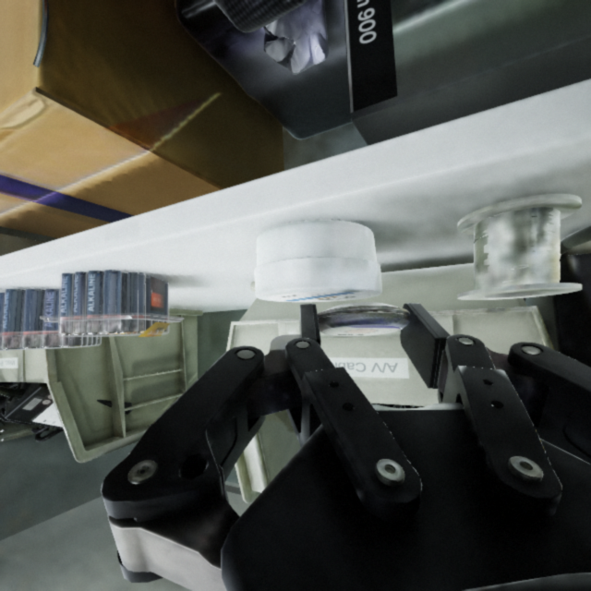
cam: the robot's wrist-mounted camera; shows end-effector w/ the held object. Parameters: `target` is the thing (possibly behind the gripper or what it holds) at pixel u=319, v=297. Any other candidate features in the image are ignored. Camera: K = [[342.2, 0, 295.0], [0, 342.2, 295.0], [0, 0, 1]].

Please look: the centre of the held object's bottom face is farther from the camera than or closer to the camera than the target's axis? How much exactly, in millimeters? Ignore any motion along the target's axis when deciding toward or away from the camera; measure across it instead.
Hard to tell from this view: probably between 16.0 mm closer and 2.0 mm farther. I'd look again from closer, or from another side.
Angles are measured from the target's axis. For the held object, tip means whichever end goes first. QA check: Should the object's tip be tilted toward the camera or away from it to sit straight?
The tip should be tilted 8° toward the camera.
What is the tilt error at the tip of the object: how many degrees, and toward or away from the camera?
8° away from the camera
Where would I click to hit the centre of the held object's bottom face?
(359, 308)
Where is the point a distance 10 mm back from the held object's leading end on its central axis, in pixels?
(360, 329)
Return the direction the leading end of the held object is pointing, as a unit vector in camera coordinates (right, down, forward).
[-0.02, -0.97, 0.25]
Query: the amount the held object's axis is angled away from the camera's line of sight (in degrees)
78 degrees
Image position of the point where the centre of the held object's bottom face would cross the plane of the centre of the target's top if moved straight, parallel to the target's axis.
(358, 295)
